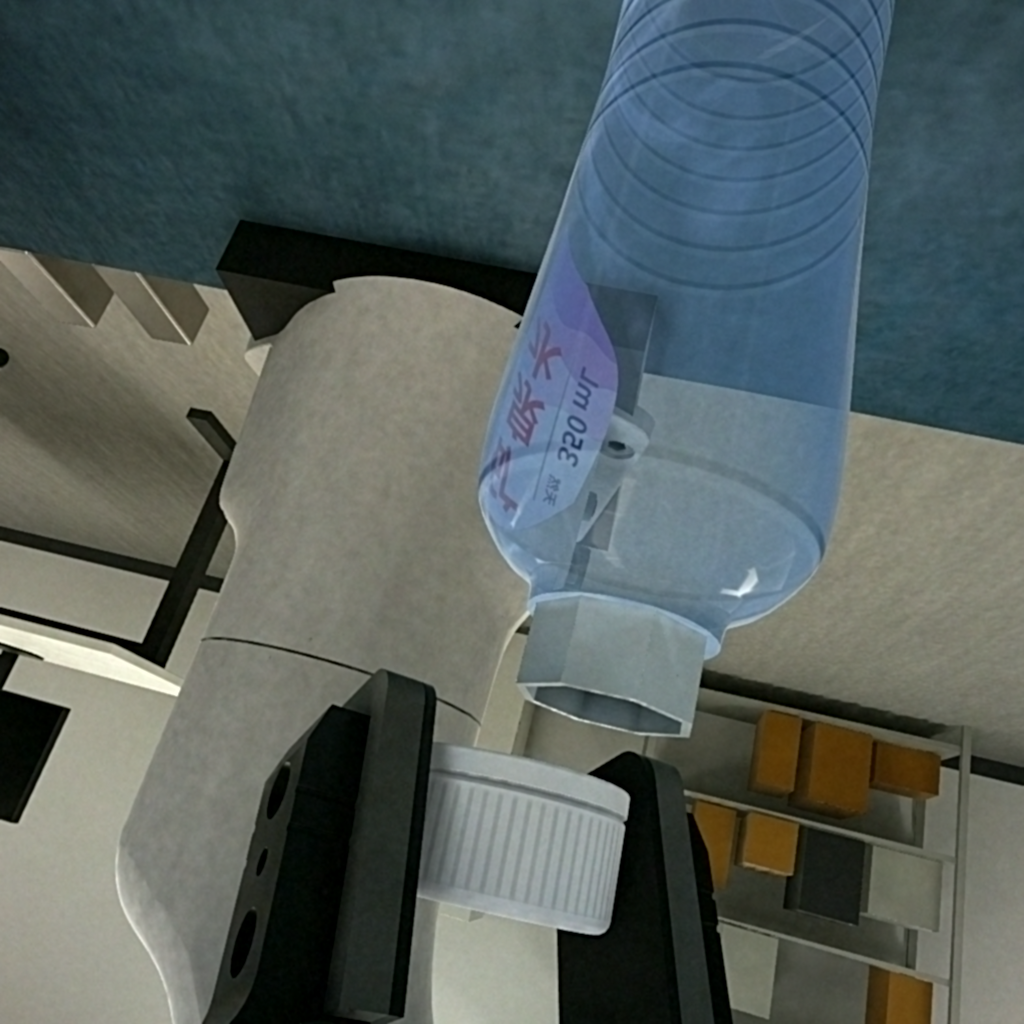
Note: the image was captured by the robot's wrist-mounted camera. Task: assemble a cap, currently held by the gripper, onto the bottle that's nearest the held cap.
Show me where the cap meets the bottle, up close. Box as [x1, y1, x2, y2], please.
[330, 474, 880, 1024]
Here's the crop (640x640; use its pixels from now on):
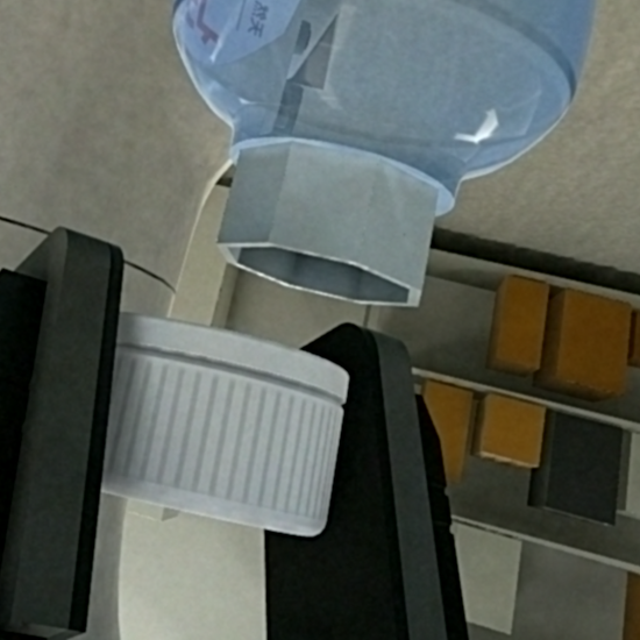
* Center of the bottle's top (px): (318, 275)
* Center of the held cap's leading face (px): (207, 346)
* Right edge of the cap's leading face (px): (348, 376)
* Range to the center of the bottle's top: 12.6 cm
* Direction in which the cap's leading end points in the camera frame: [0.20, -0.89, 0.41]
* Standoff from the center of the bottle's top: 12.6 mm
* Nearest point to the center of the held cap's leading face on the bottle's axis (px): (296, 376)
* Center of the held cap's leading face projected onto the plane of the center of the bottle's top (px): (234, 241)
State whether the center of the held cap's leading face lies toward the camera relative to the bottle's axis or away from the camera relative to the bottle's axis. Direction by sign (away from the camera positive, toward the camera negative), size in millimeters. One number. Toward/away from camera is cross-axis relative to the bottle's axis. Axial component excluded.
-7.8
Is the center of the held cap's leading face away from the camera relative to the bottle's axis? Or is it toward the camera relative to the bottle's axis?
Toward
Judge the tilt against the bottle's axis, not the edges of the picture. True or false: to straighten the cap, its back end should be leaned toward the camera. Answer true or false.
false
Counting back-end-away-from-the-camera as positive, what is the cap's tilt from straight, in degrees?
-2 degrees
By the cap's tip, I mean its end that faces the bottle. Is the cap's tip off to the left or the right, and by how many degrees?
The left, 3°
